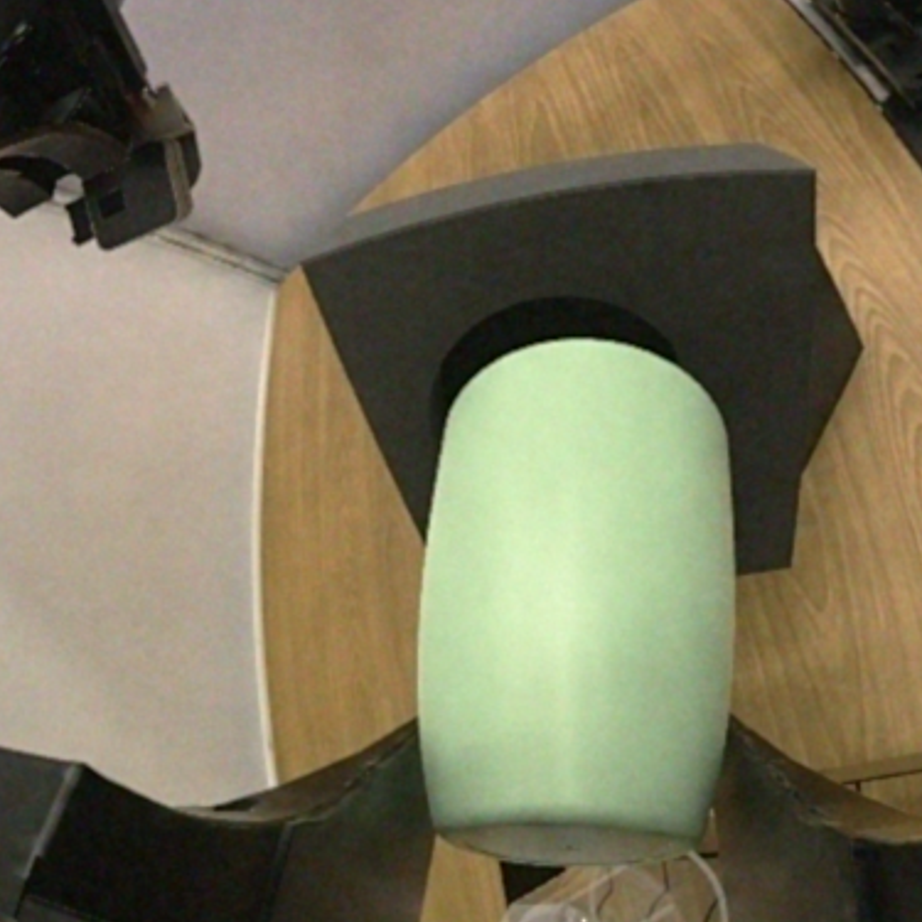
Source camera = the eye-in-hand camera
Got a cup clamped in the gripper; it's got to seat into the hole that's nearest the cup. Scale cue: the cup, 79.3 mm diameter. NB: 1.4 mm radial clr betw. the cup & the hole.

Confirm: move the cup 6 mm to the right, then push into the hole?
Not yet. That move goes the wrong way. Tilt the cup's back end 6.6° to the right and 8.4° toward the viewer, pivoting on its leading end. Shift the cup 6 mm to the left. Then push it straight in.
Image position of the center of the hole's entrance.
[561, 421]
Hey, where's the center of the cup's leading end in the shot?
[584, 456]
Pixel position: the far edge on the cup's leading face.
[593, 543]
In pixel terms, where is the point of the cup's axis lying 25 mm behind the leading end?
[581, 525]
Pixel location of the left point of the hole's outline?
[429, 438]
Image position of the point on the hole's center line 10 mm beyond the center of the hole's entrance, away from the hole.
[563, 439]
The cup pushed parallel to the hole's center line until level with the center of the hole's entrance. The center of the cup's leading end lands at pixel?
[580, 417]
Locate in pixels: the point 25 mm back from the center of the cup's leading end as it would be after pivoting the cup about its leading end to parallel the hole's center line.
[591, 514]
